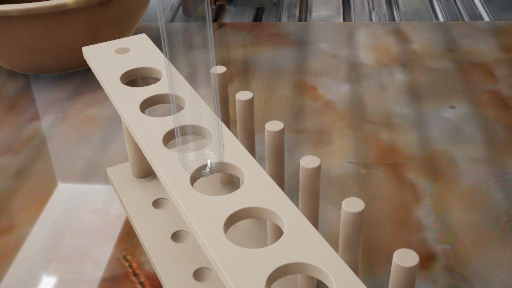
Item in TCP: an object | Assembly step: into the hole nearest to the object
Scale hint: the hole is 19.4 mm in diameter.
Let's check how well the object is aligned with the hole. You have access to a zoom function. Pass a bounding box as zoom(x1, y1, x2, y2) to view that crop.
zoom(90, 20, 310, 240)
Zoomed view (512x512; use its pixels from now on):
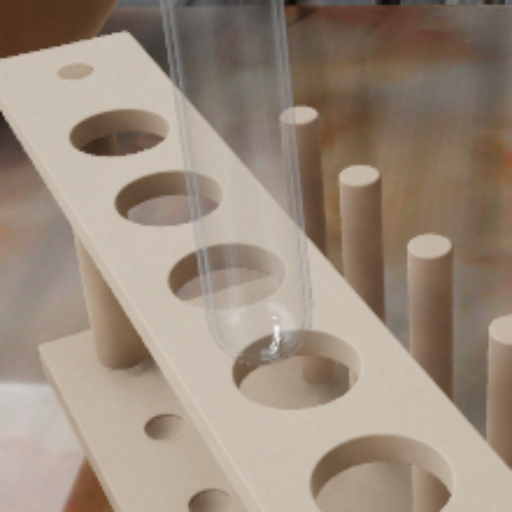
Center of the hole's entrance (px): (297, 367)
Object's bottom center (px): (264, 356)
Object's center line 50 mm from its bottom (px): (227, 49)
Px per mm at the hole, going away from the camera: 4.0
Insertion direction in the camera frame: [0.03, 0.82, 0.57]
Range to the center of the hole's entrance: 21.6 cm
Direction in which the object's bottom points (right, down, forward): [0.05, 0.85, 0.53]
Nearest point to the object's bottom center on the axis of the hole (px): (297, 359)
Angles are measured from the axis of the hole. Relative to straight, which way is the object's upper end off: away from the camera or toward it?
Its upper end is off away from the camera.
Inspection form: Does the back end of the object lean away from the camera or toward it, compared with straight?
The back end leans 3° away from the camera.
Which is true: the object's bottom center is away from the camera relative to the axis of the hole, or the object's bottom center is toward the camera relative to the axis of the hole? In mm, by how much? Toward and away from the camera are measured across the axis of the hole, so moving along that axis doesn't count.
Away, 2 mm
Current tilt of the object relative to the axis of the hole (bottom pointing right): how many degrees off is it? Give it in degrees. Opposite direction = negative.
+1
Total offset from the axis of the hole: 5 mm
